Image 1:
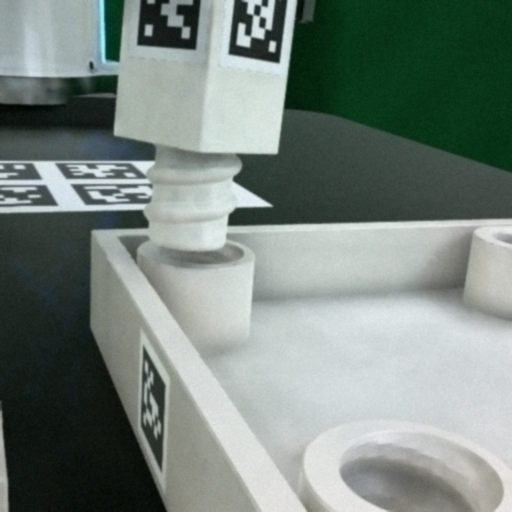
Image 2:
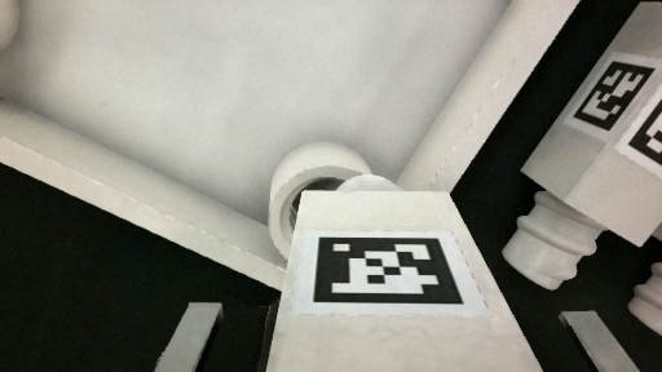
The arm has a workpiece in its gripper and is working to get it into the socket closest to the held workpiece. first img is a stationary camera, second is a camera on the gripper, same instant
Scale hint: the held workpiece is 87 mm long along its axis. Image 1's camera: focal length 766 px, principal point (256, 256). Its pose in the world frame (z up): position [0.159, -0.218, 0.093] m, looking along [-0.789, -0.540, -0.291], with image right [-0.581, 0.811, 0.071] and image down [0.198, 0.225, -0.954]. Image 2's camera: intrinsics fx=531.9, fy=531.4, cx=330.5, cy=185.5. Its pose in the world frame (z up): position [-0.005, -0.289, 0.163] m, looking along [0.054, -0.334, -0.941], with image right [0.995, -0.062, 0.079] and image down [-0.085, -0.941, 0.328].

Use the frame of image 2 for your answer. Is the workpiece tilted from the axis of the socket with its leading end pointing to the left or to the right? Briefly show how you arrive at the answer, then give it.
Leading end at (367, 209)
50 mm back along its center line: (381, 322)
If it were straight, that would be at (409, 318)
The difference has a component of 28.8 px to the left
At about 5.87 px/mm, that's 28.8 / 5.87 = 4.9 mm
Its tail end leans asin(4.9 / 50) = 6° that way, so its leading end points to the right
Answer: right

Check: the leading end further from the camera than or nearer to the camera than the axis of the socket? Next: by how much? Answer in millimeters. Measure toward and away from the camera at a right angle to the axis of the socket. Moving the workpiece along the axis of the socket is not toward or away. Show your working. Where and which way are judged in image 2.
Image 2: leading end at (367, 209), socket at (325, 218)
Image 1: leading end at (186, 243), socket at (201, 251)
Let g be the gap along the axis, d the offset away from image 2's camera, and s the offset to the right in image 2
s ≈ 11.3 mm
In image 2 it looks -0.3 mm out along the axis: 0.39 g + 0.92 d - 0.09 s = -0.3
In image 1 it looks 1.8 mm out along the axis: 0.96 g + 0.13 d - 0.26 s = 1.8
Solving: g = 5.1 mm, d = -1.4 mm
Answer: 1.4 mm nearer
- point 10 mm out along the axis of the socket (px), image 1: (202, 216)
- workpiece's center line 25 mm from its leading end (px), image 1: (196, 147)
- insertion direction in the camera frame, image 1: [-0.07, 0.95, 0.29]
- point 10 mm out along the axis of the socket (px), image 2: (328, 233)
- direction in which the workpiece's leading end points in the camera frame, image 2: [0.02, -0.34, 0.94]
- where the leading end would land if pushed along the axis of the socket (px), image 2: (364, 202)
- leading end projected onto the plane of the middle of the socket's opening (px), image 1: (185, 262)

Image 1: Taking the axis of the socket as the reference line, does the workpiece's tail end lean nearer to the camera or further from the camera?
further

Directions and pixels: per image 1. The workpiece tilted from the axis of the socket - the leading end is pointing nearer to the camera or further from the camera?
nearer
